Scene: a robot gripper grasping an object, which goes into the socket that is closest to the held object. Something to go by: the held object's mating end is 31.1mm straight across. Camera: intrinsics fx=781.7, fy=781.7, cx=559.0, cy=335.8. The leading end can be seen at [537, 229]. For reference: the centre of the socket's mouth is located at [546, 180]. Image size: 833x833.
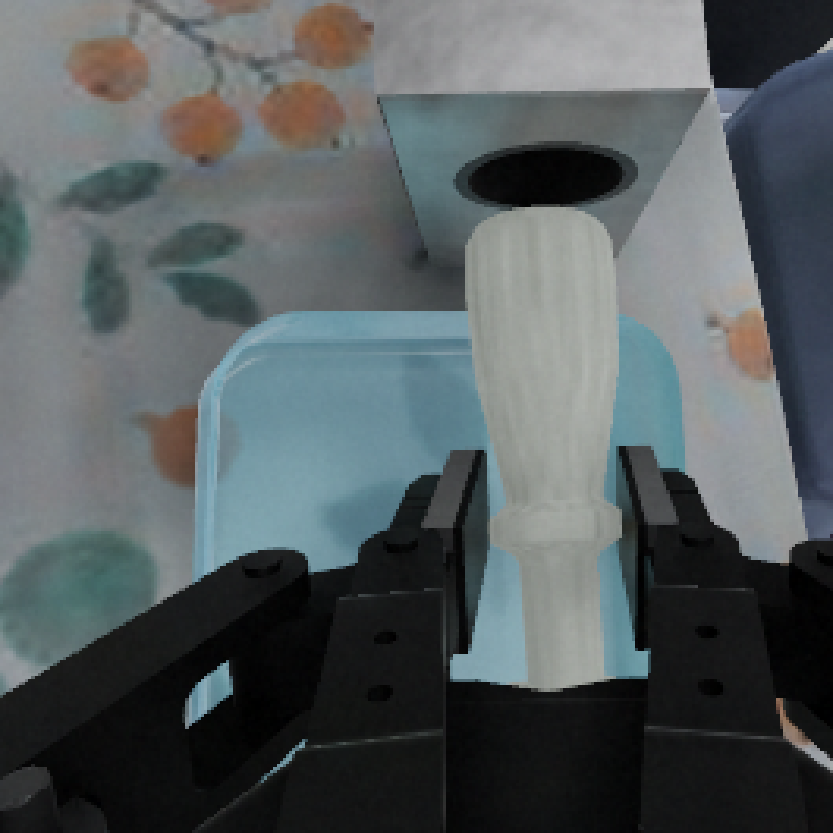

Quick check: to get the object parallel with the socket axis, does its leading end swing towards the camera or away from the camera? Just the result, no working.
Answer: Towards
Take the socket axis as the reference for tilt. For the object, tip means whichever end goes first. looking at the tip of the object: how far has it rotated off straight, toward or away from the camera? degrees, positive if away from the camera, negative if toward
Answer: +4°
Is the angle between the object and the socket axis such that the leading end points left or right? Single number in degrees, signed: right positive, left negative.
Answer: 0
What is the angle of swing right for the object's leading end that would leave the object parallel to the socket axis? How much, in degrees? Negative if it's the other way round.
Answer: 0
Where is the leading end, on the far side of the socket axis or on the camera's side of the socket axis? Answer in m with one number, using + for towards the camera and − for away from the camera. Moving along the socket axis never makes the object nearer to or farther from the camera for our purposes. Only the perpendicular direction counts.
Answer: 0.000
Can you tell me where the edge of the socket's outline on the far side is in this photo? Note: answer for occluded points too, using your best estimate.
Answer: [547, 206]
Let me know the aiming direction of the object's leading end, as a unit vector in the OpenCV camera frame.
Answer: [-0.07, -0.97, 0.23]
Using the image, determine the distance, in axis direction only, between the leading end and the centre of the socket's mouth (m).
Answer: 0.011 m
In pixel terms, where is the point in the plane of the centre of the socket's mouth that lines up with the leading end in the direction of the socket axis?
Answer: [534, 181]
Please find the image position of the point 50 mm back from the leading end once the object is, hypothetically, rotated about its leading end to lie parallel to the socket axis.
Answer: [552, 469]
